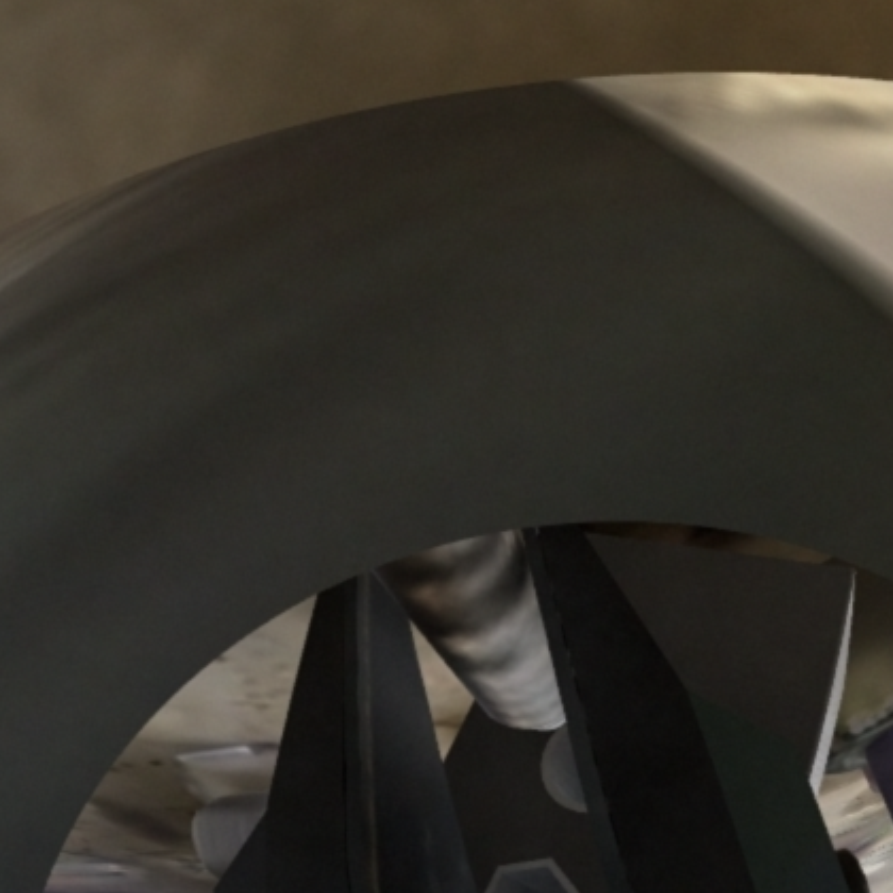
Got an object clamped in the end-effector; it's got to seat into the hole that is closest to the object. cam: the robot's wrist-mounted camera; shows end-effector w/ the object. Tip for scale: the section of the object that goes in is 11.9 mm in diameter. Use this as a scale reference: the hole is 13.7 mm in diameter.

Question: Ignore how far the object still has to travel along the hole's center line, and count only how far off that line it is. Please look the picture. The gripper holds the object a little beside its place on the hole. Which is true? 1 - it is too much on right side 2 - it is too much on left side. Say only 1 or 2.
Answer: 1
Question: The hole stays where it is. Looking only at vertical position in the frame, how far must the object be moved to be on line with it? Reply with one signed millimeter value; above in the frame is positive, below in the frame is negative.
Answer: +2.6 mm
